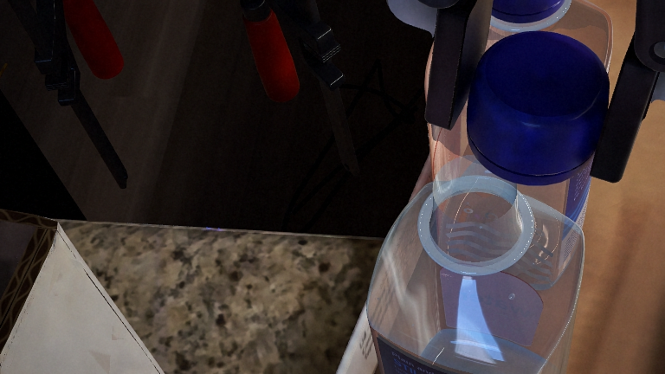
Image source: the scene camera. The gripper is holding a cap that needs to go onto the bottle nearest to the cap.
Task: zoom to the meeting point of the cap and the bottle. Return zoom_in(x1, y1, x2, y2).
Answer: zoom_in(335, 0, 665, 330)
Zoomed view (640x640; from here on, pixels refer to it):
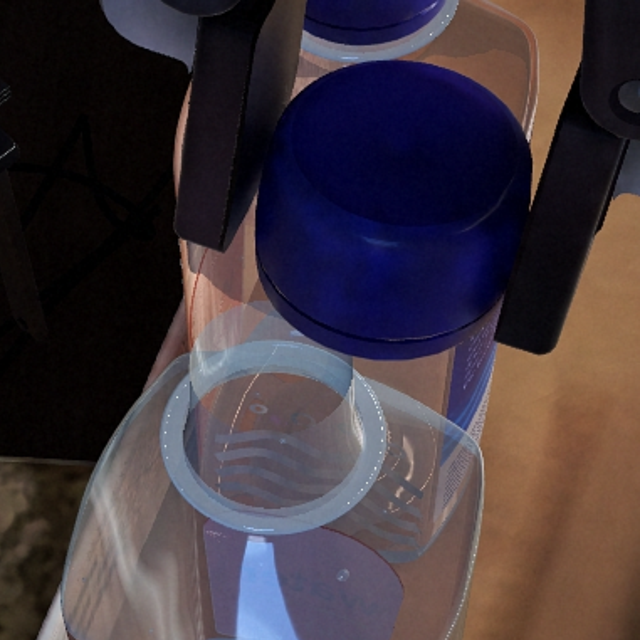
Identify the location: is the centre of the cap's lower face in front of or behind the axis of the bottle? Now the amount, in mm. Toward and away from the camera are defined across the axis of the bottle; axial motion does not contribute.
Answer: In front, 6.5 mm
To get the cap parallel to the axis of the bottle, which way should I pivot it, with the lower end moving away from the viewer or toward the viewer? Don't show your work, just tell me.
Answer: Away
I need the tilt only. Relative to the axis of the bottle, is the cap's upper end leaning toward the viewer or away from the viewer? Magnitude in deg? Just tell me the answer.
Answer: Away, 4 deg
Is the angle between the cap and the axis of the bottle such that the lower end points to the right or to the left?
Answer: Left
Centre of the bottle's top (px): (270, 365)
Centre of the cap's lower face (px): (378, 266)
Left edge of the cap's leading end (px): (254, 258)
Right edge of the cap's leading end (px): (504, 275)
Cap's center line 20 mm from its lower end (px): (401, 154)
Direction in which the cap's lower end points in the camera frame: [0.04, 0.60, 0.80]
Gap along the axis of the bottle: 32.5 mm
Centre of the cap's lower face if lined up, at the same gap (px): (268, 223)
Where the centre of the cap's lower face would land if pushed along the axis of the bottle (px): (369, 407)
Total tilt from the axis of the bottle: 6 deg
